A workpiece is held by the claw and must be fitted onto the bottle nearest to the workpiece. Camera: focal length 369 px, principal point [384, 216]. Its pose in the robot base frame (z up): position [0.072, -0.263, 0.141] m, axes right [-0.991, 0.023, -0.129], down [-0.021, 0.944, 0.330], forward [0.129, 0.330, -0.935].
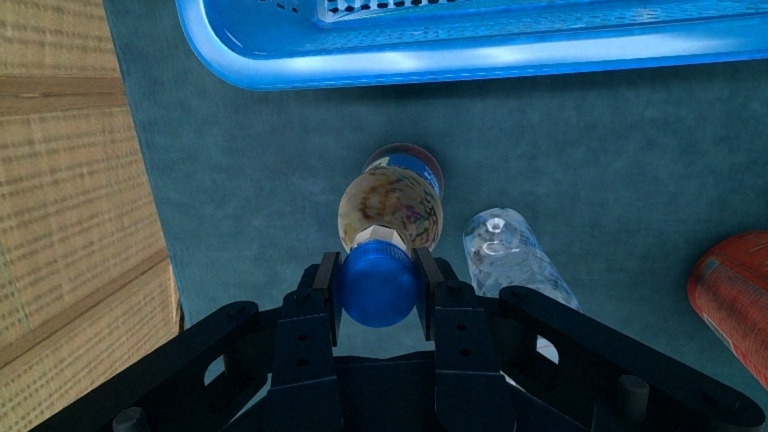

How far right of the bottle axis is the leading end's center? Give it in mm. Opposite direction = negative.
3
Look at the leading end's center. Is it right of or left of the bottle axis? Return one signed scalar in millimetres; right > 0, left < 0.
3
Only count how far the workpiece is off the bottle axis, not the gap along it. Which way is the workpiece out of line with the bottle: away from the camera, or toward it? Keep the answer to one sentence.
It is out of line away from the camera.
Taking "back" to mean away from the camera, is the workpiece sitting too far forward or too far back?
too far back
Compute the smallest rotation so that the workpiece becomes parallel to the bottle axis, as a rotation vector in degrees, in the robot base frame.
[-5, 11, 0]
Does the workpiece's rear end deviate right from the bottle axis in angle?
yes
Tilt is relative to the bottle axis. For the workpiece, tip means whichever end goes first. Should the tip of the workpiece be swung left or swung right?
It should be swung right.
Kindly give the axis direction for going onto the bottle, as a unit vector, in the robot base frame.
[0.00, 0.00, -1.00]
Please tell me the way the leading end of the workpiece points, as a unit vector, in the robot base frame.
[0.19, 0.09, -0.98]
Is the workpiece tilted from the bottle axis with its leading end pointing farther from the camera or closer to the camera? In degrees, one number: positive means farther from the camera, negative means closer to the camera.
8.3
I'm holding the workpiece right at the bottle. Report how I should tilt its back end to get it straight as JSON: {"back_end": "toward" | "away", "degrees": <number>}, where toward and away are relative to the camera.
{"back_end": "away", "degrees": 8.3}
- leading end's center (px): [377, 274]
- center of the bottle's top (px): [374, 264]
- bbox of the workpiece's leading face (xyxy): [340, 239, 413, 308]
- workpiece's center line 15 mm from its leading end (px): [378, 290]
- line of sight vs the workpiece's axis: 23.1 degrees
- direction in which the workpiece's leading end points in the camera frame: [-0.06, -0.24, 0.97]
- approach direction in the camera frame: [0.13, -0.33, 0.94]
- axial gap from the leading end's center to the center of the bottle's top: 6 mm
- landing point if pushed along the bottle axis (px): [379, 268]
